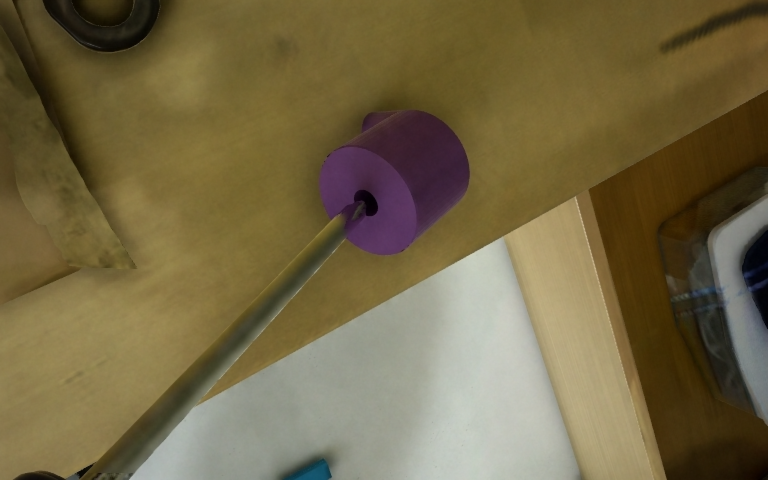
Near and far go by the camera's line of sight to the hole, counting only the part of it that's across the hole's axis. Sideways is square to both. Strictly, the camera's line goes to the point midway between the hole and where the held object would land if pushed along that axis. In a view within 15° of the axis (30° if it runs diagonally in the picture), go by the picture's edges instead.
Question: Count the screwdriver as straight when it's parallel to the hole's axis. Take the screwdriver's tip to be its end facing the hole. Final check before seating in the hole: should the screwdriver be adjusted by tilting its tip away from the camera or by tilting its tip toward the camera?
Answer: It should be adjusted by tilting its tip 7.3° toward the camera.

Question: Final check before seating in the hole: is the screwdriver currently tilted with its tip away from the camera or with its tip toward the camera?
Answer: It is tilted with its tip 7.3° away from the camera.

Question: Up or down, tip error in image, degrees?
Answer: Up 6.9°

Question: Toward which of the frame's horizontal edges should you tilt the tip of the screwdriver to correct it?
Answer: Toward the bottom edge
